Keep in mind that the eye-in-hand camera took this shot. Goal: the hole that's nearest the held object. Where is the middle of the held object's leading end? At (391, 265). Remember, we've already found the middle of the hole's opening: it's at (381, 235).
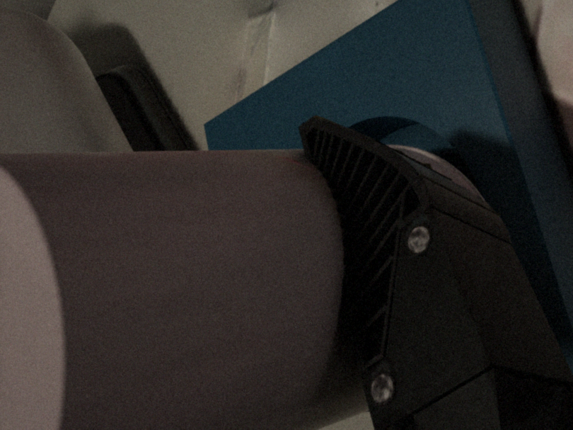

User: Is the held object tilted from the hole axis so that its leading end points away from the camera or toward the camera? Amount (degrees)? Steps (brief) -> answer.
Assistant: Leading end at (391, 265)
50 mm back along its center line: (281, 285)
If it were straight, that would be at (265, 284)
The difference has a component of 14.6 px toward the camera
At about 2.83 px/mm, that's 14.6 / 2.83 = 5.2 mm
Its rear end leans asin(5.2 / 50) = 6° that way, so its leading end points away from the camera
Final answer: Away, 6°
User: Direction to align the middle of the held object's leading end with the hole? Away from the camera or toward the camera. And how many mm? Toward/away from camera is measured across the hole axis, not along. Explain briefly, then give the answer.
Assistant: Leading end at (391, 265), hole at (381, 235)
Gap along the axis ≈ 3.9 mm
Pushed straight in, it lands at (399, 264)
Its miss has a component of 13.6 px toward the camera
Scale that way ≈ 2.55 px/mm
Offset = 13.6 / 2.55 = 5.3 mm
Final answer: Away, 5.3 mm
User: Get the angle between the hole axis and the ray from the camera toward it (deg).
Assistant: 38°
